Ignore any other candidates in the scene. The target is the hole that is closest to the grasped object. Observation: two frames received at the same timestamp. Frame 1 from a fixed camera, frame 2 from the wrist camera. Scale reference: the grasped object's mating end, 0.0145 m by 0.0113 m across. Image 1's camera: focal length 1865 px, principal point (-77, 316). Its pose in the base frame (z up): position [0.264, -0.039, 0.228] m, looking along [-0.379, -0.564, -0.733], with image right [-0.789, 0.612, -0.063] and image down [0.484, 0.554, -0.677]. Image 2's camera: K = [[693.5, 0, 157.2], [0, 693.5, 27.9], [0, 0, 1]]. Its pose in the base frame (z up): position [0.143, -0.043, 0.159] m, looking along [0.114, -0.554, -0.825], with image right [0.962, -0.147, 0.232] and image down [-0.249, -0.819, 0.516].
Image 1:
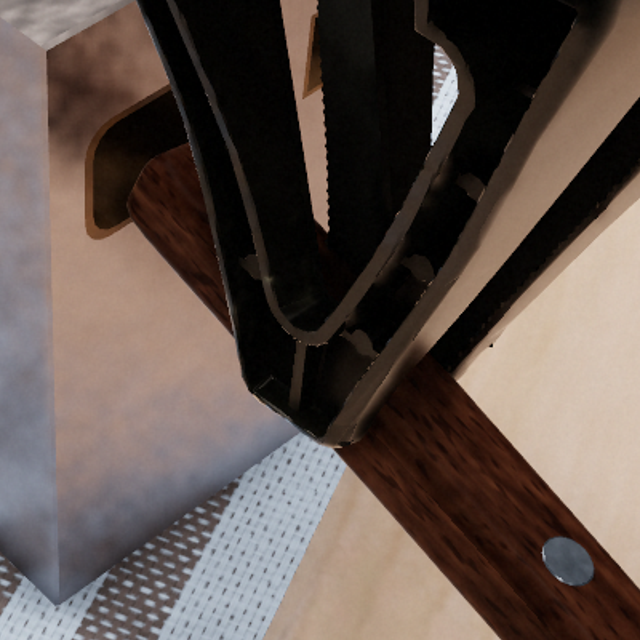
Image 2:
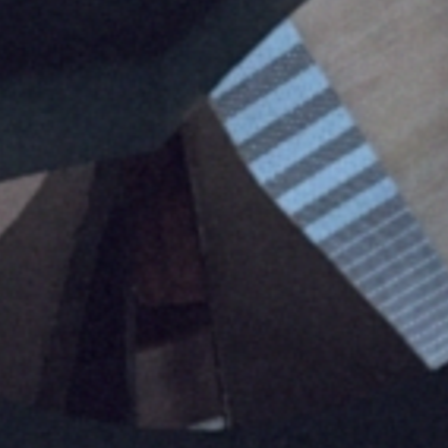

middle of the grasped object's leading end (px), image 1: (173, 164)
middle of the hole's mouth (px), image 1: (156, 150)
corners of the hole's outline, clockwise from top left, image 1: (93, 136), (221, 59), (214, 164), (93, 240)
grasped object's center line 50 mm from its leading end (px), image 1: (462, 490)
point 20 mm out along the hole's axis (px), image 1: (276, 239)
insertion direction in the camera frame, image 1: [-0.61, -0.55, 0.56]
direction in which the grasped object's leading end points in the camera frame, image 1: [-0.57, -0.73, 0.38]
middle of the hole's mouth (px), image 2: (167, 296)
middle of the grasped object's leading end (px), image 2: (178, 287)
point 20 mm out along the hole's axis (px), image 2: (152, 227)
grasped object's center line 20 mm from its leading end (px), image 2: (162, 195)
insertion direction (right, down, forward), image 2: [0.15, 0.82, 0.55]
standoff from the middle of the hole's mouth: 5 mm
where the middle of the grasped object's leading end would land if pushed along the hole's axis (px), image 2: (181, 303)
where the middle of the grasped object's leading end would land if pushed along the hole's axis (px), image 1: (144, 142)

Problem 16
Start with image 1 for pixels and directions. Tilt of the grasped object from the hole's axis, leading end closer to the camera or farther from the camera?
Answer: closer

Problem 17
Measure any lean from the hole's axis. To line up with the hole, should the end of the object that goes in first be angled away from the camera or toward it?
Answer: away

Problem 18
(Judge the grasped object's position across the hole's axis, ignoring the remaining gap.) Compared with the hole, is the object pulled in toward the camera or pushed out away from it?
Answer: Pulled in

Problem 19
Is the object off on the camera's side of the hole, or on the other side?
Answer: the camera's side

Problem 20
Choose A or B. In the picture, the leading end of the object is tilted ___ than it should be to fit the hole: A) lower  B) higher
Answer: B

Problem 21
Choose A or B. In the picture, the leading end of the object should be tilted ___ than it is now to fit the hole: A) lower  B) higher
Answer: A

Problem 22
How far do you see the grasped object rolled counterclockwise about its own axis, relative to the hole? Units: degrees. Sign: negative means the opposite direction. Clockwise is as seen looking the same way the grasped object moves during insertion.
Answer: -12

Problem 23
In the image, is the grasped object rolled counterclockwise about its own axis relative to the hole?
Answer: no

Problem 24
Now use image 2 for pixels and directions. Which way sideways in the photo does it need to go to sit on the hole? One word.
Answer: left

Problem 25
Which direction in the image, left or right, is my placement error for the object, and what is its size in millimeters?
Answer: Right, 2 mm

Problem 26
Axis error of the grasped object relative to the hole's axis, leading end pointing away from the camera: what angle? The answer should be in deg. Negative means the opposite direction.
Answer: -15

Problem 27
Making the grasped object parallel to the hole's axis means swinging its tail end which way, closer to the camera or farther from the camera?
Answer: closer
